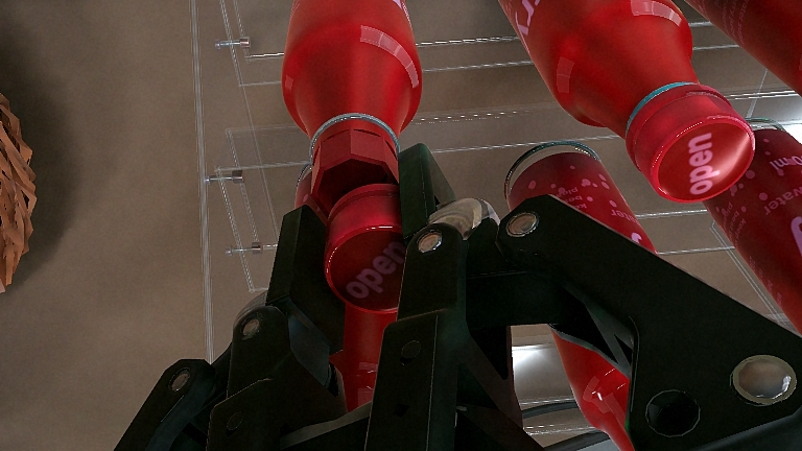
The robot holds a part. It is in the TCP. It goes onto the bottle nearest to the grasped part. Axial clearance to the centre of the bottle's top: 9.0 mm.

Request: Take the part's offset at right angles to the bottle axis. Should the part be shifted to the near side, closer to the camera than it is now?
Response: Yes

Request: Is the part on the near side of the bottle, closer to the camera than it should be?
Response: No

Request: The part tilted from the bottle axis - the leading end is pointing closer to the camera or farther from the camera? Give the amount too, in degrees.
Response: Farther, 6°

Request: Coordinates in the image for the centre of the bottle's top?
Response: (355, 191)

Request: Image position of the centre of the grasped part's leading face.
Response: (381, 231)

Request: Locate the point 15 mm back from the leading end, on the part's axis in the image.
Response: (380, 266)

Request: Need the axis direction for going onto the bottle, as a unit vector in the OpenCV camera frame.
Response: [-0.07, -0.62, 0.78]

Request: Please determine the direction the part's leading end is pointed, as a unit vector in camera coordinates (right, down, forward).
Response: [-0.01, -0.55, 0.84]

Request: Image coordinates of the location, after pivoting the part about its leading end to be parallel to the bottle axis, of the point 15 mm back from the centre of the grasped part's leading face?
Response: (384, 270)
